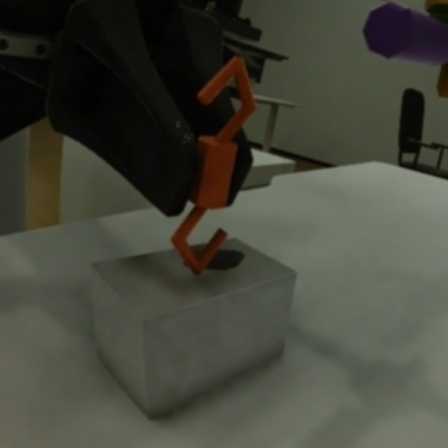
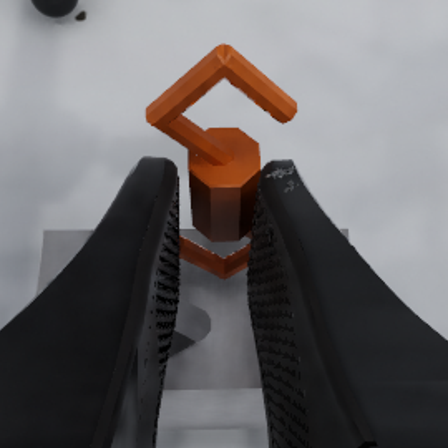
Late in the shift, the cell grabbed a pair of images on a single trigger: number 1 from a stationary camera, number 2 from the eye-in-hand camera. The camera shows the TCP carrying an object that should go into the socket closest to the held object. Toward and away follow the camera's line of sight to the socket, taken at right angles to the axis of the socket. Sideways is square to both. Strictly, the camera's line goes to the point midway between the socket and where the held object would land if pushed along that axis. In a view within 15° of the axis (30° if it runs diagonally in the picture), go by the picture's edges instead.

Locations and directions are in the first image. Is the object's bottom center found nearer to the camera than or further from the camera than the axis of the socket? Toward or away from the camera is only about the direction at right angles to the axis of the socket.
nearer

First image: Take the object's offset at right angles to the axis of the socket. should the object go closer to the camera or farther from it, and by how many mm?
farther from the camera, 18 mm

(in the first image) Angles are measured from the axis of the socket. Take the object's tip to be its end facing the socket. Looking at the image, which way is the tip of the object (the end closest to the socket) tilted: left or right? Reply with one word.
left

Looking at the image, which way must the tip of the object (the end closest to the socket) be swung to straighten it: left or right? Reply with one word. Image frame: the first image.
right

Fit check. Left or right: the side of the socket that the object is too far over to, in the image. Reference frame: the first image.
Left

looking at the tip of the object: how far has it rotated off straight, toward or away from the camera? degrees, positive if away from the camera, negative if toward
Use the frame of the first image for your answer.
+3°

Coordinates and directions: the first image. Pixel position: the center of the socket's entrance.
(215, 259)

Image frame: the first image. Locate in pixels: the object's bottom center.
(196, 273)

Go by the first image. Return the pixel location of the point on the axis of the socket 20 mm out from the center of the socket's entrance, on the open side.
(221, 204)

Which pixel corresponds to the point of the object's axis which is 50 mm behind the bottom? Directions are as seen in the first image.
(225, 111)

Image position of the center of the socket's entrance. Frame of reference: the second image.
(142, 325)

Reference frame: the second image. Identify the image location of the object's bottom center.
(224, 272)

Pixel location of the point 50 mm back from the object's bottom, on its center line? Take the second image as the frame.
(224, 122)

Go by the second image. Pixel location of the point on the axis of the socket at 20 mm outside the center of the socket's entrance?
(131, 288)

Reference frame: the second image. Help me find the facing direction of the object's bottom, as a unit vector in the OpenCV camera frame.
[-0.07, 0.50, 0.86]

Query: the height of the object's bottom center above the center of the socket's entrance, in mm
2 mm

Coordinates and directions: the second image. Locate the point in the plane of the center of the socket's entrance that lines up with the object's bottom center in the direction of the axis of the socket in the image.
(224, 277)

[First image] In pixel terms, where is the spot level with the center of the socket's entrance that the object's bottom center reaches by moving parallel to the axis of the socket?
(196, 280)

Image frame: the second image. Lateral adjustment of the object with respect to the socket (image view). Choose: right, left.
Left

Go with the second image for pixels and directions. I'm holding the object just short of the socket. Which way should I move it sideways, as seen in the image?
Left.
